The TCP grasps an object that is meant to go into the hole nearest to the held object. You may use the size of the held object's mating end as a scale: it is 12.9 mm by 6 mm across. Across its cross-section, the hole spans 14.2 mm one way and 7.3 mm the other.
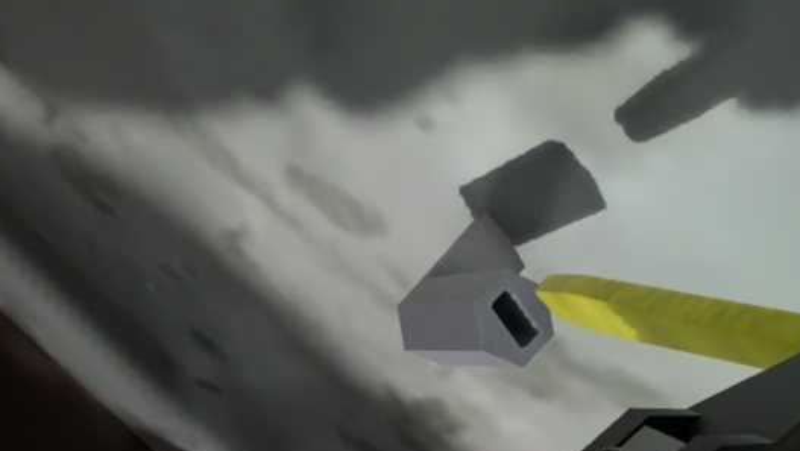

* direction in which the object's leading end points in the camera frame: [-0.30, -0.03, 0.95]
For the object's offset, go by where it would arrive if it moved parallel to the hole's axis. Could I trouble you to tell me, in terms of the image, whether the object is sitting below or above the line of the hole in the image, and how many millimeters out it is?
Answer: Above, 4.6 mm
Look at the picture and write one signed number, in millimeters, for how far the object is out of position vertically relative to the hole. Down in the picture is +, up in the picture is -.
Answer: -4.6 mm
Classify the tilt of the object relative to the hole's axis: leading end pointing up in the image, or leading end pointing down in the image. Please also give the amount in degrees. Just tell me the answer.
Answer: 7° up
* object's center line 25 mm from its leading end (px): (606,307)
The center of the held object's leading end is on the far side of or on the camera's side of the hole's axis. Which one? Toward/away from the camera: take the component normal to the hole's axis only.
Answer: camera's side
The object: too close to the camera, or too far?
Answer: Too close
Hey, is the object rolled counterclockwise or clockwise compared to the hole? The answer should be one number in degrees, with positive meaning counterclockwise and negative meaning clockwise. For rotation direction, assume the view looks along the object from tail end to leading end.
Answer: 7
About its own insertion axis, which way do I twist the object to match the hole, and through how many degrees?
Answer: Clockwise, through 7 degrees.
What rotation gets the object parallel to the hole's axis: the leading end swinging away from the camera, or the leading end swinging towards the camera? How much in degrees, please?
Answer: 10° towards
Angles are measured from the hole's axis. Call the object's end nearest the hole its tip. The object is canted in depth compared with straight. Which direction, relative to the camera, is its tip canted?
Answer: Away from the camera
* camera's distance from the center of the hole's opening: 25.0 cm
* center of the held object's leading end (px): (553,296)
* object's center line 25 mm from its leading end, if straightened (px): (624,291)
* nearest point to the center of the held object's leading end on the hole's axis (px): (566,316)
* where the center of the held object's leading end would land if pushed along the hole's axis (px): (504,299)
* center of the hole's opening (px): (515,318)
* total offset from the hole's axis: 5.5 mm
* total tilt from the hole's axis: 12°
